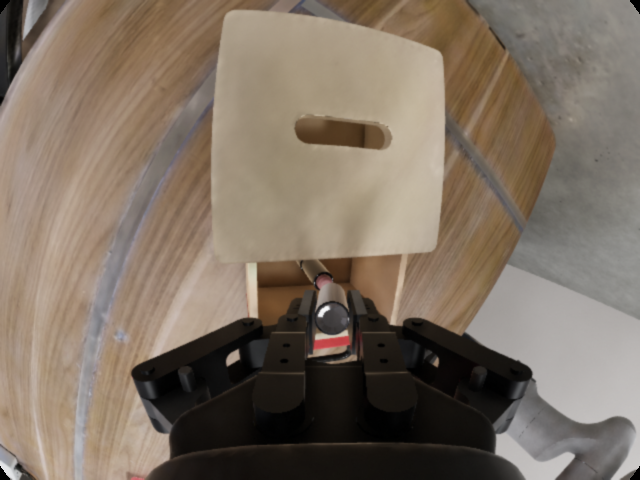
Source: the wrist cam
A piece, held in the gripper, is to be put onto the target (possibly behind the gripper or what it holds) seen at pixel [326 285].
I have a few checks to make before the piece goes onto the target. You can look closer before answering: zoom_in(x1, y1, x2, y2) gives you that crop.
zoom_in(290, 240, 390, 340)
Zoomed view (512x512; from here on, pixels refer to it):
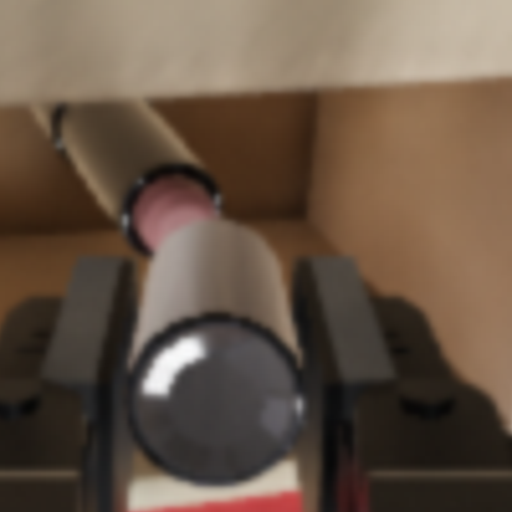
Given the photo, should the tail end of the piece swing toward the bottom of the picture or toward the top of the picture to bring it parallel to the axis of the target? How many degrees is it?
14 degrees down
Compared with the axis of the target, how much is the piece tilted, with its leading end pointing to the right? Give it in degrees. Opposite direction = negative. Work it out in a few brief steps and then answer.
Leading end at [213, 285]
50 mm back along its center line: [216, 387]
If it were straight, that would be at [360, 477]
The difference has a component of 138.4 px to the left
At about 9.08 px/mm, that's 138.4 / 9.08 = 15.2 mm
Its tail end leans asin(15.2 / 50) = 18° that way, so its leading end points to the right
Answer: 18
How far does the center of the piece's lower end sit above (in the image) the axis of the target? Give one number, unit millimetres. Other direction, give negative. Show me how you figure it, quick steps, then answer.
Leading end at [213, 285], target at [186, 231]
Gap along the axis ≈ 12.5 mm
Pushed straight on, it lands at [186, 249]
Its miss has a component of 18.1 px toward the bottom of the picture
Scale that way ≈ 6.27 px/mm
Offset = 18.1 / 6.27 = 2.9 mm
Answer: -2.9
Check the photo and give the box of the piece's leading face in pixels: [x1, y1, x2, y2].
[146, 219, 281, 350]
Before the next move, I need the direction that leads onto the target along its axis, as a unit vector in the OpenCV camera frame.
[-0.28, -0.23, 0.93]
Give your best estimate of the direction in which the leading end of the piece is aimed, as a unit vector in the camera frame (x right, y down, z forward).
[0.04, 0.00, 1.00]
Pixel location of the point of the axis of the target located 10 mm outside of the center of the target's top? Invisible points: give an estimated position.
[208, 259]
